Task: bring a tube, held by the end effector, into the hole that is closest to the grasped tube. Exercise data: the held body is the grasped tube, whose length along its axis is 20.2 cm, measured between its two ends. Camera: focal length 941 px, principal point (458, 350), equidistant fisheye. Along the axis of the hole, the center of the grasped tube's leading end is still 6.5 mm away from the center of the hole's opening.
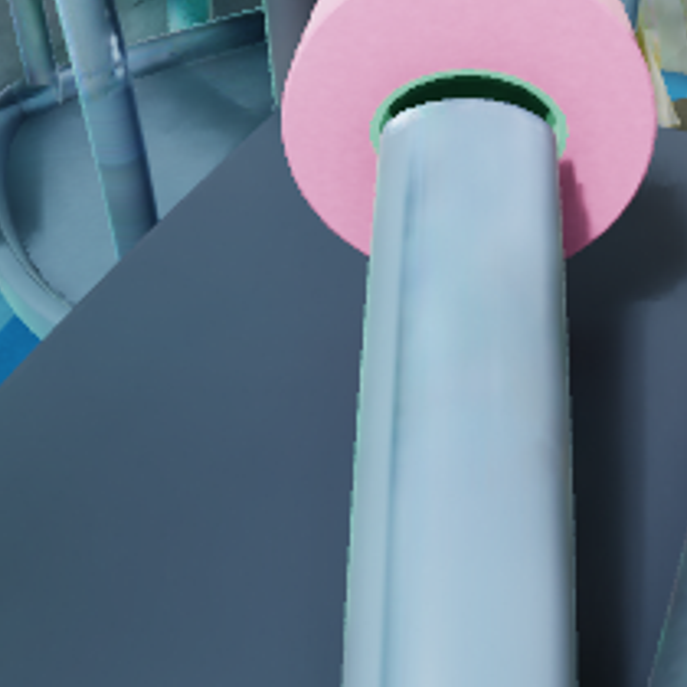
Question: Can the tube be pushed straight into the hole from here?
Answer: Not yet. Swing the tube's rear end 18.6° nearer to the camera, pivoting on its leading end. Move the tube 1.9 mm further from the camera. Then push it straight in.
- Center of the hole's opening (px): (469, 134)
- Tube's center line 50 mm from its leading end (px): (464, 379)
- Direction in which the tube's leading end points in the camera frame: [0.02, -0.87, 0.49]
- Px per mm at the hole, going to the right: 5.1
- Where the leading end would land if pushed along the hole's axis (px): (468, 126)
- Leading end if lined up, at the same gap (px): (468, 151)
